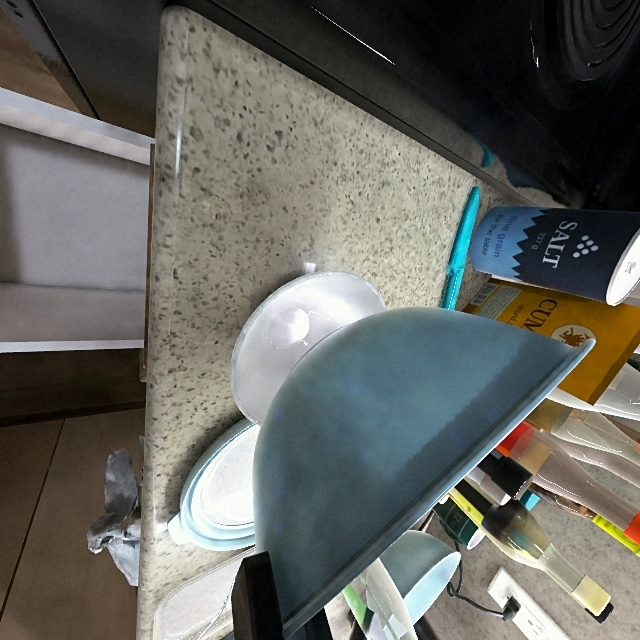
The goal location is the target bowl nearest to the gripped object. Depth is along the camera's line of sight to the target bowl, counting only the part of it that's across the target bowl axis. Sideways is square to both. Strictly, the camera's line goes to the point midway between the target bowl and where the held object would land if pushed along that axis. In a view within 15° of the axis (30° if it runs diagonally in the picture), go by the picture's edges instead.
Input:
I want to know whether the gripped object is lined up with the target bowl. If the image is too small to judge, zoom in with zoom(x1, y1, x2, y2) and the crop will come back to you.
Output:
zoom(70, 160, 460, 550)
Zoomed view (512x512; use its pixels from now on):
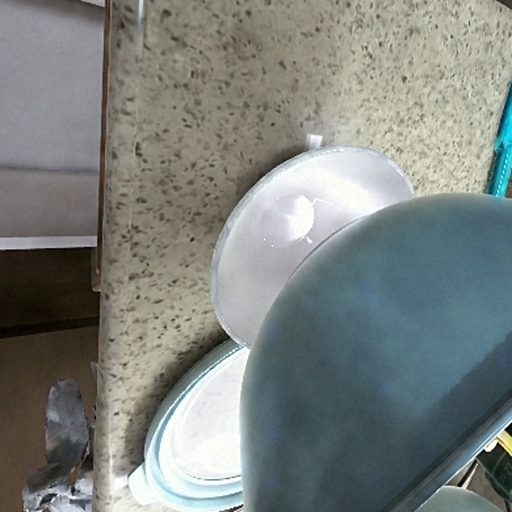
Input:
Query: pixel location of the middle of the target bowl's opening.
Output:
(328, 261)
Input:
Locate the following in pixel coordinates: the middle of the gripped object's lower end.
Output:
(347, 275)
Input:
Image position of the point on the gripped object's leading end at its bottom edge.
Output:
(285, 331)
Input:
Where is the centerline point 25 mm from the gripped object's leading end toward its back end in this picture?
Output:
(379, 313)
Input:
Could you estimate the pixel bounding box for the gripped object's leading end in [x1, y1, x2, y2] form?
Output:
[274, 209, 409, 332]
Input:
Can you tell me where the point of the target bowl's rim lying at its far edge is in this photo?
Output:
(377, 306)
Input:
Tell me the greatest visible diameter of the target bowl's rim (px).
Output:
224
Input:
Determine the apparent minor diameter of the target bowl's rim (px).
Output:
163
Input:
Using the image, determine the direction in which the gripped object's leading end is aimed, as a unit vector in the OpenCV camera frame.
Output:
[-0.57, -0.60, 0.57]
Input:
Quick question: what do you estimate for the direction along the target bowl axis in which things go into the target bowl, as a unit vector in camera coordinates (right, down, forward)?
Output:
[-0.51, -0.37, 0.78]
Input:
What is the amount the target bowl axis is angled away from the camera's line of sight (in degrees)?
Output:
44
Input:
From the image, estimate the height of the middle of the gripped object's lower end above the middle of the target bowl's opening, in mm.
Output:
21.8
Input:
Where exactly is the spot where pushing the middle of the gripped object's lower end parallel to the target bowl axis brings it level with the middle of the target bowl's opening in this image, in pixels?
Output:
(325, 254)
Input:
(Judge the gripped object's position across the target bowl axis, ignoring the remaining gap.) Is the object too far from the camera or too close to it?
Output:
Too close to the camera, by 5.0 mm.
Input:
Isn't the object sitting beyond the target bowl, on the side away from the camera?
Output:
No
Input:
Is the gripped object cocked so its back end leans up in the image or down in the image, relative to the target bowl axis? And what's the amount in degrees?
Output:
6 degrees down
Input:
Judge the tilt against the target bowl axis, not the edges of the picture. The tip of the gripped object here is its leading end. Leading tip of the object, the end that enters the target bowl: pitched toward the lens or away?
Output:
Toward the lens
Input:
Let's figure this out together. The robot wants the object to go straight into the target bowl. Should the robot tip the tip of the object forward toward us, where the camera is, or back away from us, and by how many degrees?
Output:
Back away from us, 17 degrees.
